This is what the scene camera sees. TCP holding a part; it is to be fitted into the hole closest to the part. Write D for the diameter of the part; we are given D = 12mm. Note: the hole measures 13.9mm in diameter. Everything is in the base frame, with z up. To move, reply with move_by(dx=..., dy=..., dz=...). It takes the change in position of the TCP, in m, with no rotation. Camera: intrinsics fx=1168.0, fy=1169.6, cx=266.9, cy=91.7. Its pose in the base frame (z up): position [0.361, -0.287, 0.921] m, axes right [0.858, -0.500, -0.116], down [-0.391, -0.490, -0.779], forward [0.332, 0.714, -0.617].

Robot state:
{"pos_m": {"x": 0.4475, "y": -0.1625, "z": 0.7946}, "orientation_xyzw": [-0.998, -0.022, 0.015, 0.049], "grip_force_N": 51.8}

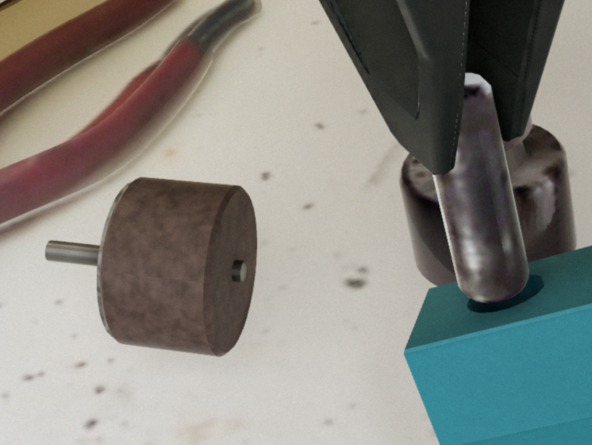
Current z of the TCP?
0.7946 m
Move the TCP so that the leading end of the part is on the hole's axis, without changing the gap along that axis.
move_by(dx=0.0020, dy=0.0011, dz=-0.0007)
